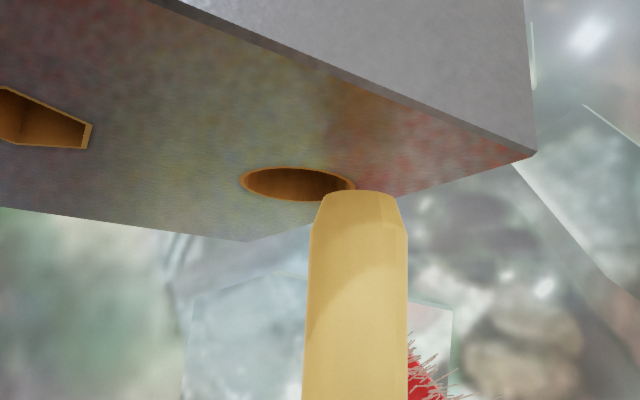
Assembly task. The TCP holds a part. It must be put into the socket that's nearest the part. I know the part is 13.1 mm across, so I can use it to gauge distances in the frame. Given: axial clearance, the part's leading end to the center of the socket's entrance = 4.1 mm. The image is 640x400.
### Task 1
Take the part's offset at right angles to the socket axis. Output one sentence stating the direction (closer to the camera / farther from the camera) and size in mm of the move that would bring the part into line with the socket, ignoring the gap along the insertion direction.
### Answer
Move it 8 mm farther from the camera.
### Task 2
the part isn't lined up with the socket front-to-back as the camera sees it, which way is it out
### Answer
forward, toward the camera
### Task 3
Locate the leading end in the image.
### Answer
(359, 199)
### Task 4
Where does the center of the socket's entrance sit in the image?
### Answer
(297, 186)
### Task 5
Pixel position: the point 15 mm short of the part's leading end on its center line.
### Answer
(356, 311)
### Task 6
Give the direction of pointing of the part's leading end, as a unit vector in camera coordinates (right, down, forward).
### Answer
[0.05, -0.96, 0.26]
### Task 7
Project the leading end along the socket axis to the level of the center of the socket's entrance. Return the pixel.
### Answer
(359, 172)
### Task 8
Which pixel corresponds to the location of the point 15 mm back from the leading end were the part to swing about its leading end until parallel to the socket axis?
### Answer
(356, 311)
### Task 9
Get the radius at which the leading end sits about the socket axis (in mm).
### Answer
12
